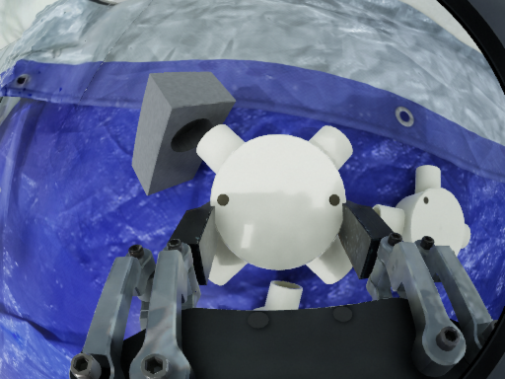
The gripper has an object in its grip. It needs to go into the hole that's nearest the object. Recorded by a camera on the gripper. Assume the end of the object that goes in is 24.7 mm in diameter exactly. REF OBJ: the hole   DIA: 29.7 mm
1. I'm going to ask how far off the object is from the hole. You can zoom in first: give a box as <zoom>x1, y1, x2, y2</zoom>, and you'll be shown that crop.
<zoom>130, 100, 340, 310</zoom>
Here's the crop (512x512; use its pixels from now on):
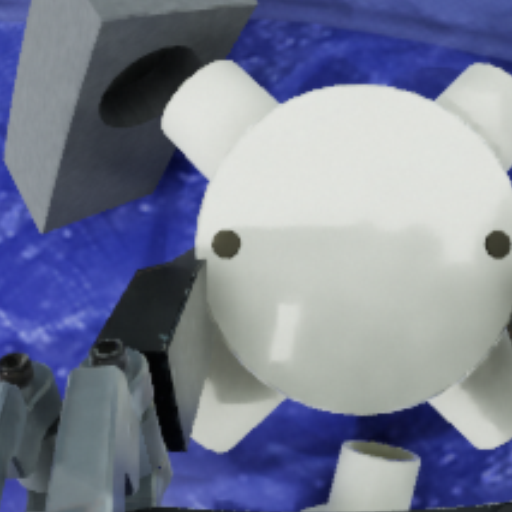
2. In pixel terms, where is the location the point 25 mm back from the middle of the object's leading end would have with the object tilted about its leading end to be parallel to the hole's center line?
(253, 174)
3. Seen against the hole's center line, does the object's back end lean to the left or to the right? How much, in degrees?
Right, 9°
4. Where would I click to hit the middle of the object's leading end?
(198, 96)
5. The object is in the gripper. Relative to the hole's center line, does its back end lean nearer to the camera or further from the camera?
Further
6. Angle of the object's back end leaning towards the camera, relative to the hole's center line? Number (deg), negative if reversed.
-4
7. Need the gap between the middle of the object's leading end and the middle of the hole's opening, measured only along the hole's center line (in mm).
9 mm
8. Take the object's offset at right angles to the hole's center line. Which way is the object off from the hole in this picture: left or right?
right
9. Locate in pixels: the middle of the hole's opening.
(151, 88)
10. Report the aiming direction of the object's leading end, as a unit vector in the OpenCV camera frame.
[-0.70, -0.70, 0.12]
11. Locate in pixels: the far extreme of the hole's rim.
(167, 110)
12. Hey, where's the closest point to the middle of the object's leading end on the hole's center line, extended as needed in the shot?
(169, 115)
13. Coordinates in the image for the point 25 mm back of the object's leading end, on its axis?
(267, 165)
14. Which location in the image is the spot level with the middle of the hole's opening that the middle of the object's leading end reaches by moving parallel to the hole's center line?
(179, 70)
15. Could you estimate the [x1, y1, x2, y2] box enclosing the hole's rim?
[98, 45, 201, 128]
